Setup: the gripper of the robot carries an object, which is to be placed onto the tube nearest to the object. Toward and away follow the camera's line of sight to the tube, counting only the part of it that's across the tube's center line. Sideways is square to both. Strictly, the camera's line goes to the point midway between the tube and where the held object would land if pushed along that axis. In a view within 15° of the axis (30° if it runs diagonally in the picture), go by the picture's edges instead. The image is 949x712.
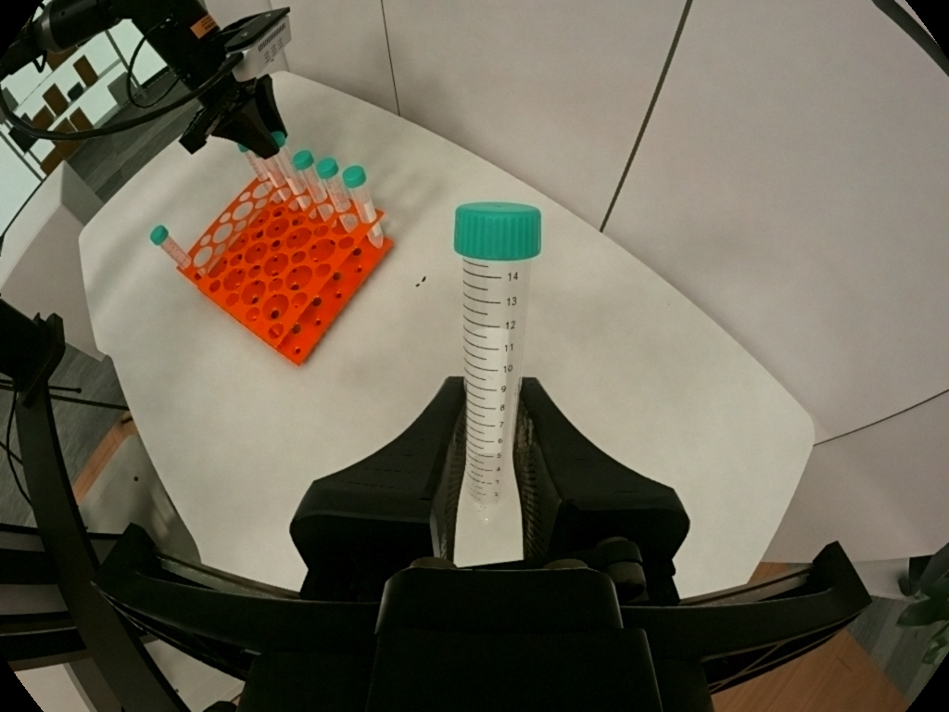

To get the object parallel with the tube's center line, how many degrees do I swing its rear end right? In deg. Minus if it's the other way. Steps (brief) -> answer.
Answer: Leading end at (276, 144)
10 mm back along its center line: (274, 136)
If it were straight, that would be at (272, 137)
The difference has a component of 1.6 px right
At about 0.97 px/mm, that's 1.6 / 0.97 = 1.6 mm
Its rear end leans asin(1.6 / 10) = 9° that way, so its leading end points left
Answer: -9
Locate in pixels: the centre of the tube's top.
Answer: (280, 150)
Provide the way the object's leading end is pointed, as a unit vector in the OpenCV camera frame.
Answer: [-0.16, 0.38, 0.91]
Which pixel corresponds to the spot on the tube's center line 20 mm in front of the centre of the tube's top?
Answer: (273, 136)
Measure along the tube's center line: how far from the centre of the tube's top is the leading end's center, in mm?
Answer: 7.6 mm
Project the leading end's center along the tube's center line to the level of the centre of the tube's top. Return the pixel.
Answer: (278, 149)
